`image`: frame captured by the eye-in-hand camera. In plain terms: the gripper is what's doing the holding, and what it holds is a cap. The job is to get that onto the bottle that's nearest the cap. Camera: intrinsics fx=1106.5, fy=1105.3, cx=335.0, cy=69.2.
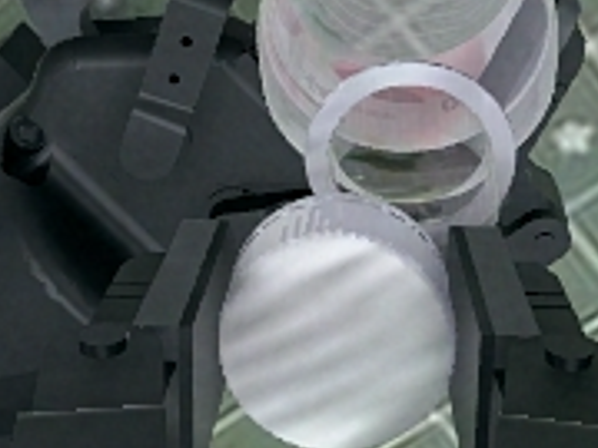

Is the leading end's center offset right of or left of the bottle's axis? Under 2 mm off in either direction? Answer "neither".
left

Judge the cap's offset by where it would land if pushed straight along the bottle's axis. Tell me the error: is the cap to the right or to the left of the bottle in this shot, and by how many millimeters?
To the left, 10.1 millimeters

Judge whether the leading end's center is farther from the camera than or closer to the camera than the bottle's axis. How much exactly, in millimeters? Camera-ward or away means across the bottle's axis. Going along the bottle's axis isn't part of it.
farther, 10.4 mm

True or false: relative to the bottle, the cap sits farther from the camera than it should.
True

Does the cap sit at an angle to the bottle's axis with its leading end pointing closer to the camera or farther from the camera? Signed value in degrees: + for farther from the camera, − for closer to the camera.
12

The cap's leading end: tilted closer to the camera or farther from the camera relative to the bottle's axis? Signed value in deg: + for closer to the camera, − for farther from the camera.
-12

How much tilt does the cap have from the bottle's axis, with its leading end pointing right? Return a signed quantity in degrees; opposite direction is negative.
-1

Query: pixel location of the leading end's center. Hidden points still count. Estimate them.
[339, 297]

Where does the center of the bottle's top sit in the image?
[409, 160]

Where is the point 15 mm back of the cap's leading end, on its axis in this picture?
[336, 344]

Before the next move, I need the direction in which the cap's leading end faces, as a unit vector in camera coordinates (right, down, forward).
[0.03, -0.20, 0.98]

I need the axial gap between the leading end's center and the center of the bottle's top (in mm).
22.6 mm

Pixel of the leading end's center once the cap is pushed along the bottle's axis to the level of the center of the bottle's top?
[345, 215]

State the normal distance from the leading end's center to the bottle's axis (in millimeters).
14.5 mm
